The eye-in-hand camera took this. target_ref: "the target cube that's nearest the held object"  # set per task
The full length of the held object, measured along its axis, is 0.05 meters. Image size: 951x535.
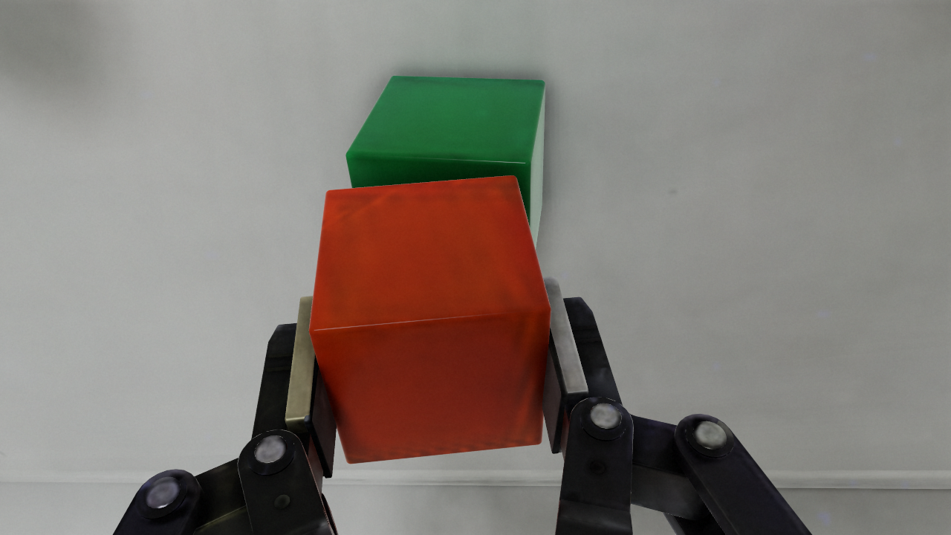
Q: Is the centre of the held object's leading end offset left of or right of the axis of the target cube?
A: left

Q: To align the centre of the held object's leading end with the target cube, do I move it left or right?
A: right

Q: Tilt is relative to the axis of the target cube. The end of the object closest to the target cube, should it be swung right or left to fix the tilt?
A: It should be swung right.

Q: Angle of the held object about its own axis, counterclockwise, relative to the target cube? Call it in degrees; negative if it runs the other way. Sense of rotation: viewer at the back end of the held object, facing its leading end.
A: -1

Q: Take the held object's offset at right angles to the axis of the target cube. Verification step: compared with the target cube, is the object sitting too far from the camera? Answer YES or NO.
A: YES

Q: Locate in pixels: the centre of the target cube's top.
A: (441,231)

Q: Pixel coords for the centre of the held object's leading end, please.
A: (428,253)

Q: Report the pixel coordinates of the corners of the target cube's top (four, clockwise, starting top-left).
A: (342,152), (531,161), (529,300), (369,288)

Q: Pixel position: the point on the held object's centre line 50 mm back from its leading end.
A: (439,395)

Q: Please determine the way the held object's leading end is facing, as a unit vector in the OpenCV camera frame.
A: [-0.10, -0.66, 0.75]

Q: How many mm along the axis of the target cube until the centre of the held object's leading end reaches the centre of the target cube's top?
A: 7.4 mm

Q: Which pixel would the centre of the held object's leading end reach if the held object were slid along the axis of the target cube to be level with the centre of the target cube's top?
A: (434,237)

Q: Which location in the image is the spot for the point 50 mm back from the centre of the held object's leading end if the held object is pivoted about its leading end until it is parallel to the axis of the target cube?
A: (381,393)
